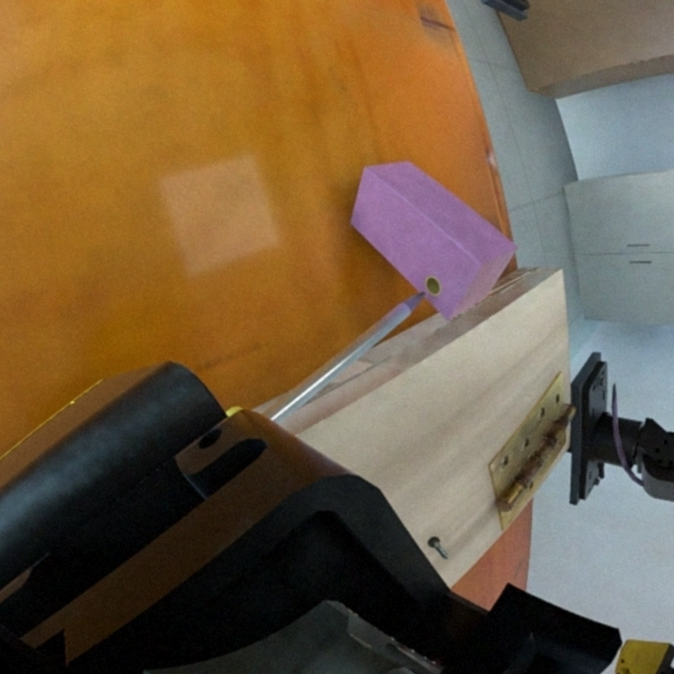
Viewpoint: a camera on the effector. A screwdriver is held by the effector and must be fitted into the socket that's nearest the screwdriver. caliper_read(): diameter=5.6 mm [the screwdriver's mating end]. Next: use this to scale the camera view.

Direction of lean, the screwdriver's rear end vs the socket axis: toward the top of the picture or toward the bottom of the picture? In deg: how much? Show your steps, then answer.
Leading end at [424, 293]
50 mm back along its center line: [334, 367]
If it were straight, that would be at [318, 344]
The difference has a component of 27.5 px toward the bottom of the picture
At about 3.11 px/mm, that's 27.5 / 3.11 = 8.8 mm
Its rear end leans asin(8.8 / 50) = 10° that way, so its leading end points toward the top of the picture
Answer: down, 10°
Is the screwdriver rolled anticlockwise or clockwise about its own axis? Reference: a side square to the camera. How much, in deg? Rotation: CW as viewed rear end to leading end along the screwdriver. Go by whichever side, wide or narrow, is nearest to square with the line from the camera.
Unclear from this view: probably between 15° clockwise and 12° anticlockwise. A closer look or another angle would help.
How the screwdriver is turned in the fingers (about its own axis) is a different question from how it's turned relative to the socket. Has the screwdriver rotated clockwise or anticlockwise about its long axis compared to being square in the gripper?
anticlockwise
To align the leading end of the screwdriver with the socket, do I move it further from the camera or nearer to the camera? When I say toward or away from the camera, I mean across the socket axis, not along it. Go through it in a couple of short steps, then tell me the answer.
Leading end at [424, 293], socket at [433, 285]
Gap along the axis ≈ 2.9 mm
Pushed straight in, it lands at [429, 290]
Its miss has a component of 5.7 px further from the camera
Scale that way ≈ 1.69 px/mm
Offset = 5.7 / 1.69 = 3.4 mm
Answer: nearer
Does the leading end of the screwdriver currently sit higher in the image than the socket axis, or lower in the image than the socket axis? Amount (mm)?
lower, 1.1 mm
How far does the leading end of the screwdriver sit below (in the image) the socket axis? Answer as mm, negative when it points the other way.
1.1
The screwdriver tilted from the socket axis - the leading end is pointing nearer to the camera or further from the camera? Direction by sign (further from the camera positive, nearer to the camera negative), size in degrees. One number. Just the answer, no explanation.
2
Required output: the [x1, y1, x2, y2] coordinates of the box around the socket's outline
[426, 277, 439, 294]
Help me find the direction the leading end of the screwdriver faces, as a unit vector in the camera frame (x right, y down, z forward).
[0.64, -0.50, 0.58]
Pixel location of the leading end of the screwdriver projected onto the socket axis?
[428, 288]
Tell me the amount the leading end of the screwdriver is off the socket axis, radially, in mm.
3.5 mm
